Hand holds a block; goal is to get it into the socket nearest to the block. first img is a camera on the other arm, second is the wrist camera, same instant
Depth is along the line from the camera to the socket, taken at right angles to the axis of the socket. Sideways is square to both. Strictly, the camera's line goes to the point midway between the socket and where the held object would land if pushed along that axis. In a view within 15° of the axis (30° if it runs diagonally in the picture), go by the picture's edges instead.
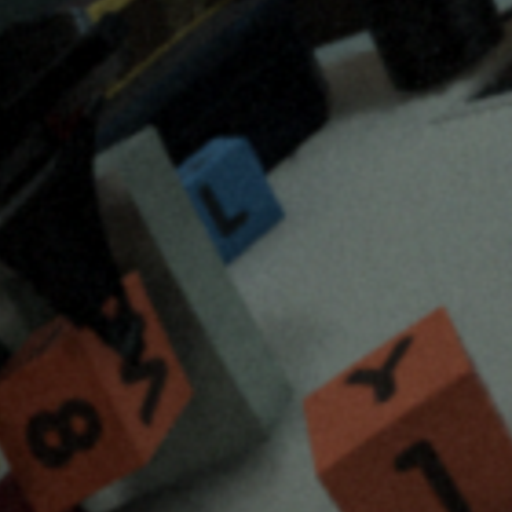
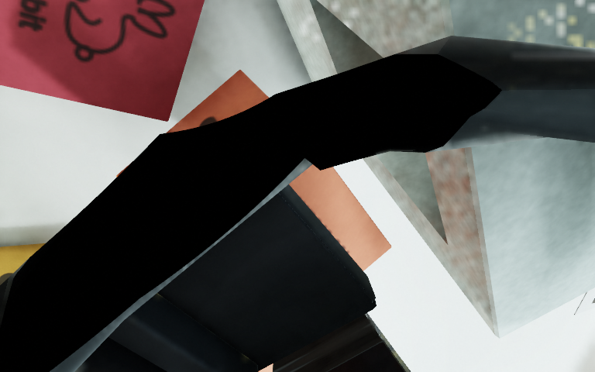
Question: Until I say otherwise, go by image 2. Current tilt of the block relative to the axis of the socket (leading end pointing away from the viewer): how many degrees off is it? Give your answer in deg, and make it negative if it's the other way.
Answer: +1
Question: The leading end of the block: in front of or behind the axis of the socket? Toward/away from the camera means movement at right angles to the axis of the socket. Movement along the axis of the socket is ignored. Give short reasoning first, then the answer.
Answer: Image 2: leading end at [315, 156], socket at [376, 116]
Image 1: leading end at [112, 362], socket at [78, 312]
Let g be the gap along the axis, d the offset away from image 2's camera, and s the offset downward in image 2
s ≈ 1.6 mm
In image 2 it looks 20.9 mm out along the axis: 0.98 g + 0.2 d = 20.9
In image 1 it looks 22.0 mm across the axis (down is positive): 0.95 d - 0.32 s = 22.0
Solving: g = 16.5 mm, d = 23.7 mm
=> behind
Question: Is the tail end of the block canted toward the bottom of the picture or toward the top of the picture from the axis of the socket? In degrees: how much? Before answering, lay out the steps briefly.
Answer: Leading end at [315, 156]
10 mm back along its center line: [289, 178]
If it were straight, that would be at [285, 173]
The difference has a component of 6.9 px toward the bottom of the picture
At about 3.38 px/mm, that's 6.9 / 3.38 = 2.0 mm
Its tail end leans asin(2.0 / 10) = 12° that way, so its leading end points toward the top of the picture
=> down, 12°
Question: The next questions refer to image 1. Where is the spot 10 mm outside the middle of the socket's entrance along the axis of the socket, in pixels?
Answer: [66, 329]
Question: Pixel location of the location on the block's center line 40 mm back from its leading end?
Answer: [68, 418]
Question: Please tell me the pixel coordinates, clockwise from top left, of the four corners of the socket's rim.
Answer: [1, 283], [93, 229], [157, 342], [66, 389]
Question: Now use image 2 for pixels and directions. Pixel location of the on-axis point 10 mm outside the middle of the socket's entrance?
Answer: [339, 136]
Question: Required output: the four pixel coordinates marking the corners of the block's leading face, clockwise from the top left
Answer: [239, 68], [316, 143], [392, 247], [315, 164]
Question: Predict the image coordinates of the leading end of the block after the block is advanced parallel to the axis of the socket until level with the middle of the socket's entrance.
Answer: [364, 130]
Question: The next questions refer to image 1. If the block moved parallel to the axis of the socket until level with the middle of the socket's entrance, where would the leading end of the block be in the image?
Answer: [131, 333]
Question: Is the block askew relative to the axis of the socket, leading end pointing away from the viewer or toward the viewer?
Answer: away
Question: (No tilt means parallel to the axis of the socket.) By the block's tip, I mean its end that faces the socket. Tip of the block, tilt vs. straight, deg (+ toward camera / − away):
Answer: -11°
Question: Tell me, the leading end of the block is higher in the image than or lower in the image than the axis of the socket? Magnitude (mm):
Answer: lower, 22.2 mm
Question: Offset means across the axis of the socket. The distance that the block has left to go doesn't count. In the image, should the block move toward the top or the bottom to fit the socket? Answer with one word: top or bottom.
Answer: top
